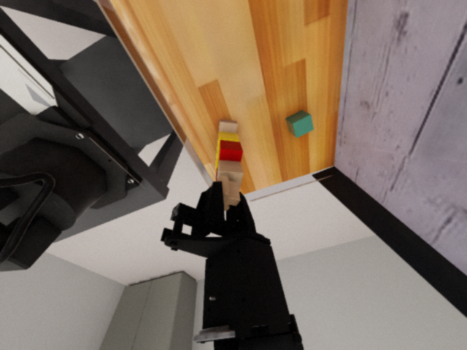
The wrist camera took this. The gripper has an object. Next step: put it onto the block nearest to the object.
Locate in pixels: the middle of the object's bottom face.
(223, 185)
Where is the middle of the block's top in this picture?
(230, 182)
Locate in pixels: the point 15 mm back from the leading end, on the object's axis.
(224, 195)
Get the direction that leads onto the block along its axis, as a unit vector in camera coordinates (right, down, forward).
[-0.09, -0.59, 0.80]
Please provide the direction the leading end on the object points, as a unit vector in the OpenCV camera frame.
[-0.07, -0.69, 0.72]
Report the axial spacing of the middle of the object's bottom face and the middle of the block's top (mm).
7.9
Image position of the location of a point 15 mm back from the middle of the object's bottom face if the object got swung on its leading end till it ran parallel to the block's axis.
(224, 193)
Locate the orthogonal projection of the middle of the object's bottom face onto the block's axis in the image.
(230, 186)
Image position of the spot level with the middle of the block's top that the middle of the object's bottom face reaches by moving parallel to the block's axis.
(223, 180)
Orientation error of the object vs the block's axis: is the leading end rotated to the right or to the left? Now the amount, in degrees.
2° right
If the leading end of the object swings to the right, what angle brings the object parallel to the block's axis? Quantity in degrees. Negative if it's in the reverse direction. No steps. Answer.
-2
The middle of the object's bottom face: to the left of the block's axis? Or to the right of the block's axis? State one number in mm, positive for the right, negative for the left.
-8.0
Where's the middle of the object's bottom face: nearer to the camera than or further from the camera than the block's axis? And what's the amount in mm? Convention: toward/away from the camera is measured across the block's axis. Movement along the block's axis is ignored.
2.8 mm nearer
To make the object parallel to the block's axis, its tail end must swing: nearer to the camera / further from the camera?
Nearer
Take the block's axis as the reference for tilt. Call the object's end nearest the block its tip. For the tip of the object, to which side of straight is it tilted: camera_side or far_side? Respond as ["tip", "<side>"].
["tip", "camera_side"]
